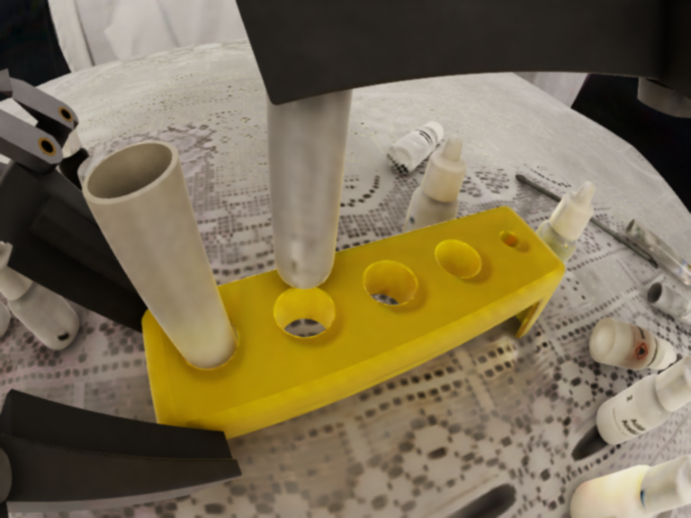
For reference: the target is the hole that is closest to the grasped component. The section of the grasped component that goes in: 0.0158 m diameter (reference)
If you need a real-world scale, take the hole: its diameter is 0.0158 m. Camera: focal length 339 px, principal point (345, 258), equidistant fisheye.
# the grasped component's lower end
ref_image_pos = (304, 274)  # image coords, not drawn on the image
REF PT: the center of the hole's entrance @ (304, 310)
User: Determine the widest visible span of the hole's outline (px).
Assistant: 58 px

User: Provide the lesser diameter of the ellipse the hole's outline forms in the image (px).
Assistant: 49 px

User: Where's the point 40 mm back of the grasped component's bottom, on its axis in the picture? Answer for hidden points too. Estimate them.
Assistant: (307, 138)

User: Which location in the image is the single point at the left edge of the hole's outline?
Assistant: (275, 310)

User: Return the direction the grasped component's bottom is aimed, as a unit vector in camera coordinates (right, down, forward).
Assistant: [-0.09, 0.72, 0.68]

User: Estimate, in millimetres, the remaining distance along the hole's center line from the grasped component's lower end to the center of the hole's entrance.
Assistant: 4.2 mm

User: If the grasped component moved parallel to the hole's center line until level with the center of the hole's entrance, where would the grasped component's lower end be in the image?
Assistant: (304, 283)

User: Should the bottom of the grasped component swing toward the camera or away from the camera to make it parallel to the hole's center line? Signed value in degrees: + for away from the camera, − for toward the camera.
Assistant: 5

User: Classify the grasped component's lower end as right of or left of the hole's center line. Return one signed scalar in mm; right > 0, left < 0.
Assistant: 0.0

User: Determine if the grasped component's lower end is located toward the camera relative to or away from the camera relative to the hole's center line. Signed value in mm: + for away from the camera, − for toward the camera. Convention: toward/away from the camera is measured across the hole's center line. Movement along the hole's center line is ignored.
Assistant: 9.1

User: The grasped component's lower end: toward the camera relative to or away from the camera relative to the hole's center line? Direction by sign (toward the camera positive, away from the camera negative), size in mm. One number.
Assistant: -9.1

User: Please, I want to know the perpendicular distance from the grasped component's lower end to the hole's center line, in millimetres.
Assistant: 9.1 mm
